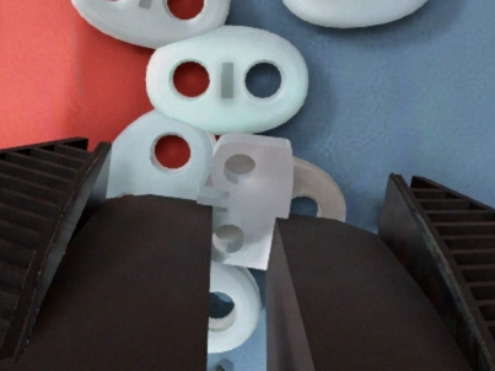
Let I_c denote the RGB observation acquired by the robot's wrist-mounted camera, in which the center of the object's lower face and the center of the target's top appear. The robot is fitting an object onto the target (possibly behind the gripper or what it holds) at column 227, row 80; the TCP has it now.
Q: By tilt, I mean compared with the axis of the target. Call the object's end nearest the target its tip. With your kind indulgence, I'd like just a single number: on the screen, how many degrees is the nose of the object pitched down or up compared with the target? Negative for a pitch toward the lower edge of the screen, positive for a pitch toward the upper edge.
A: +15°
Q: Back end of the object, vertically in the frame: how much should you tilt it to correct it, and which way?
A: 15°, up
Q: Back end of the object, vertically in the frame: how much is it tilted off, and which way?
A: 15°, down
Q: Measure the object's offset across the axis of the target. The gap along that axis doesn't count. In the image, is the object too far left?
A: No
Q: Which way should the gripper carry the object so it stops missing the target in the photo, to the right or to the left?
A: It should carry it to the left.
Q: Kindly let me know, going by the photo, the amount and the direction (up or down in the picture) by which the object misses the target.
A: Down, 15.2 mm
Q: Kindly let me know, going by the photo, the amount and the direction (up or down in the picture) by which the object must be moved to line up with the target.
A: Up, 15.2 mm
